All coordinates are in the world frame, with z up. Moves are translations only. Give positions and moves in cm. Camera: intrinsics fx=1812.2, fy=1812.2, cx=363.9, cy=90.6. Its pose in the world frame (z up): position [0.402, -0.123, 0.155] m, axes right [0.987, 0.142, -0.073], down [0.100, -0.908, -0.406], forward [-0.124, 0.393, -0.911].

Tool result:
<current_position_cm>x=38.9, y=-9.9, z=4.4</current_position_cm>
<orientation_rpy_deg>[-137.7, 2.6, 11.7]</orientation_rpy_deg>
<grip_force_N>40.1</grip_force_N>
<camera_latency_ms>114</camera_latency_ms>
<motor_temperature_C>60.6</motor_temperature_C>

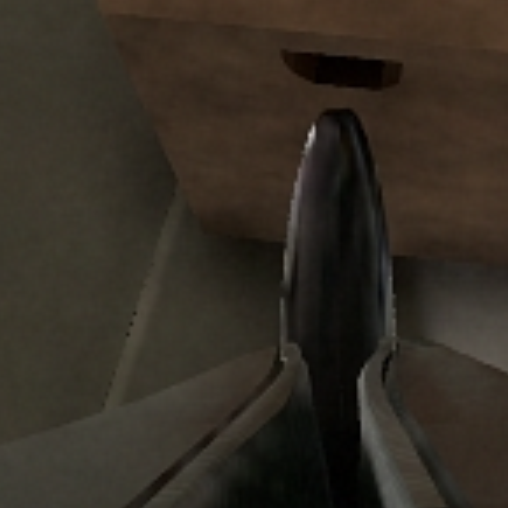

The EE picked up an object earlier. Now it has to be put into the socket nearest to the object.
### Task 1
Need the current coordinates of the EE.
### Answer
x=38.9, y=-9.9, z=4.4

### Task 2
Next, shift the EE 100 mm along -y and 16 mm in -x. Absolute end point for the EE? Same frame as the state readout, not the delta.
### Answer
x=37.3, y=-19.9, z=4.4
